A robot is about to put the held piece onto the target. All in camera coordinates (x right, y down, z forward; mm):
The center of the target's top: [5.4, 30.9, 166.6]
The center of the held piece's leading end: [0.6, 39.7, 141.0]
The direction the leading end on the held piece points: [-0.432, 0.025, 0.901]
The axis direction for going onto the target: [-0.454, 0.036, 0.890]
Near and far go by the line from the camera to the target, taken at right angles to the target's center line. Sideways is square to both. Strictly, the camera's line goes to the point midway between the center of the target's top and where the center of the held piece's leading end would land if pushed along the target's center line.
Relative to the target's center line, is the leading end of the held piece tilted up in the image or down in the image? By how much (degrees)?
1 degree up

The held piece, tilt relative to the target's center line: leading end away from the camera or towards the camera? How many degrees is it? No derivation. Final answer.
1 degree away

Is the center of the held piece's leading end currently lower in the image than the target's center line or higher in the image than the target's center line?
Lower

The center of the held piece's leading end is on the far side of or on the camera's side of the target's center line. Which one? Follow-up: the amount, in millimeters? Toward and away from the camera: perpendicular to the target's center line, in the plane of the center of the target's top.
11.0 mm to the camera's side
